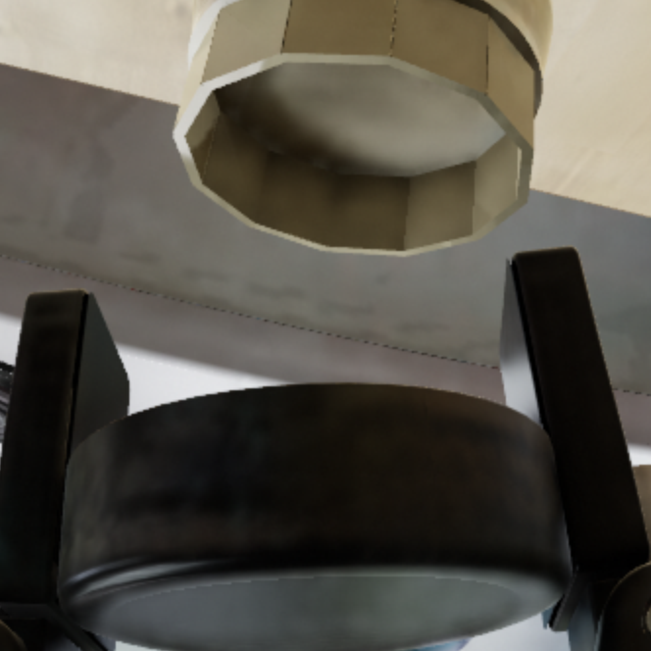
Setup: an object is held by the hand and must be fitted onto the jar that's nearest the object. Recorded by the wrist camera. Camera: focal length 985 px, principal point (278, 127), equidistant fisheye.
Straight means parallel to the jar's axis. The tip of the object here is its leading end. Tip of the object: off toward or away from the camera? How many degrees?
Away, 6°

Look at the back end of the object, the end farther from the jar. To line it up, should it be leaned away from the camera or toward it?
Away

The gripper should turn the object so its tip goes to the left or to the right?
So the tip goes to the right.

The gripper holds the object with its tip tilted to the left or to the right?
The tip is tilted to the left.
